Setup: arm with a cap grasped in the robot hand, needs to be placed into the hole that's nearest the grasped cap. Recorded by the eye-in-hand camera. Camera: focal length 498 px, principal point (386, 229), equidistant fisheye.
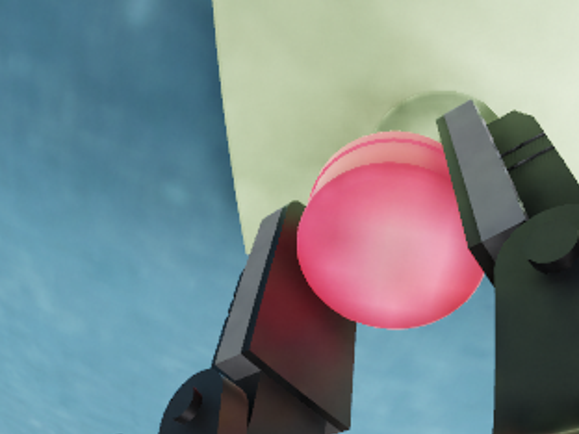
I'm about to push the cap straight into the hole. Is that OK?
Not yet. Tilt the cap's tail end 3° right and 6° away from the camera, pivoting on its leading end. Move the cap 10.1 mm right and 3.9 mm away from the camera. Then guide it straight in.
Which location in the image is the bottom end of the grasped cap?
(396, 213)
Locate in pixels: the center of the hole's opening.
(439, 158)
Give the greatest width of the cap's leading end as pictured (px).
171 px
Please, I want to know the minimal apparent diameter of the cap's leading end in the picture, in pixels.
152 px
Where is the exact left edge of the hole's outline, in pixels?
(369, 168)
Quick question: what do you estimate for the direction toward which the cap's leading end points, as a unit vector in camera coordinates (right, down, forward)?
[0.07, -0.48, 0.87]
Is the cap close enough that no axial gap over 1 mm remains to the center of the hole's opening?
no
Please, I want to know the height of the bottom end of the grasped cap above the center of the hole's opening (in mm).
26.3 mm
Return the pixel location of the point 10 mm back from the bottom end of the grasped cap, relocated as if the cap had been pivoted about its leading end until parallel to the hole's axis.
(398, 246)
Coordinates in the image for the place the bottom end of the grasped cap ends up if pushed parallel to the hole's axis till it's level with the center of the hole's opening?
(393, 149)
